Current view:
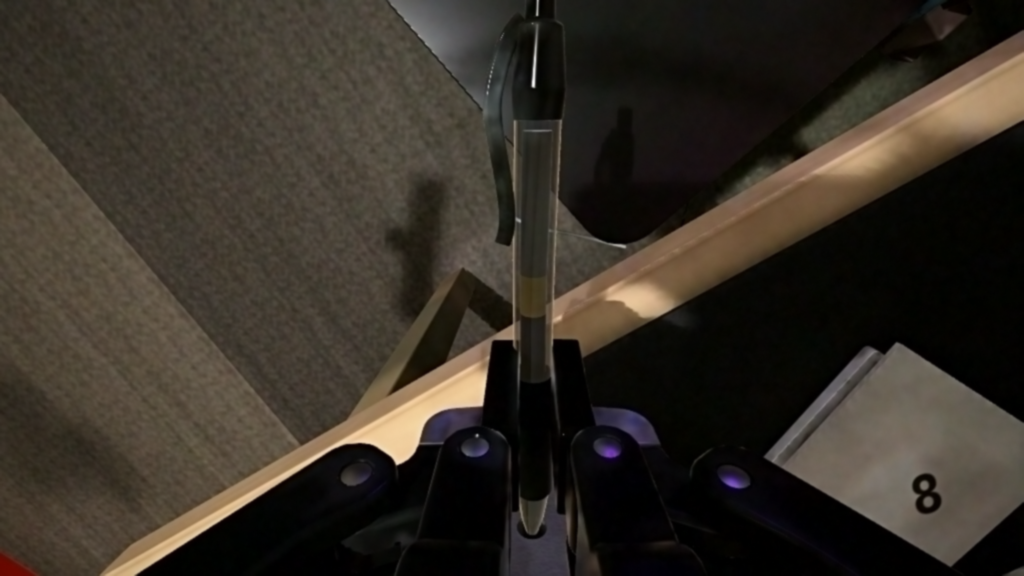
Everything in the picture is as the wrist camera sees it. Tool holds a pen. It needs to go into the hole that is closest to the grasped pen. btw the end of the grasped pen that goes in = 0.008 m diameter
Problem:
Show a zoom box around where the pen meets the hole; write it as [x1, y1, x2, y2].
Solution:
[430, 396, 610, 576]
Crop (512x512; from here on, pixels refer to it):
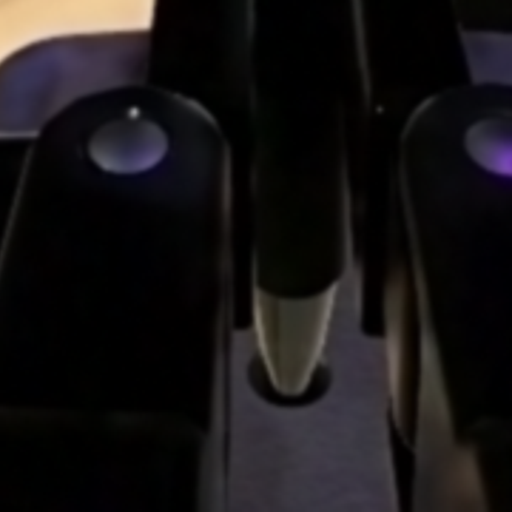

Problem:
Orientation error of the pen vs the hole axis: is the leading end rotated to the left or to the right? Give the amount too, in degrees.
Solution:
0°

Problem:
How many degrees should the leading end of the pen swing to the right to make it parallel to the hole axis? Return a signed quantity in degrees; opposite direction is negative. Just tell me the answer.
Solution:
0

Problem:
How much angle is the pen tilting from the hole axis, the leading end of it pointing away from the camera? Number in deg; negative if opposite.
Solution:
6

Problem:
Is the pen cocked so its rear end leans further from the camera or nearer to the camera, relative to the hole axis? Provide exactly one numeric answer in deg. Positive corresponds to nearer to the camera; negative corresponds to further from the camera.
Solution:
6

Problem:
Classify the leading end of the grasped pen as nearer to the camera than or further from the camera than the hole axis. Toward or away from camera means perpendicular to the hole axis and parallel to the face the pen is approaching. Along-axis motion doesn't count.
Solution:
Nearer

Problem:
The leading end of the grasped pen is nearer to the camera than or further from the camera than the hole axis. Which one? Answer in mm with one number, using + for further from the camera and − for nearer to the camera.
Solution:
-8.4
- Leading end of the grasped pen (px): (290, 380)
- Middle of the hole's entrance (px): (289, 373)
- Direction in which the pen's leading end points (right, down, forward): [0.01, 0.93, 0.37]
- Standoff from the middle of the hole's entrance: 7.0 mm
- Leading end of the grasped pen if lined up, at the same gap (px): (290, 322)
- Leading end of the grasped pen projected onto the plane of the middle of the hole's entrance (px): (289, 434)
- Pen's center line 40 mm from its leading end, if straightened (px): (296, 45)
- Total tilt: 6°
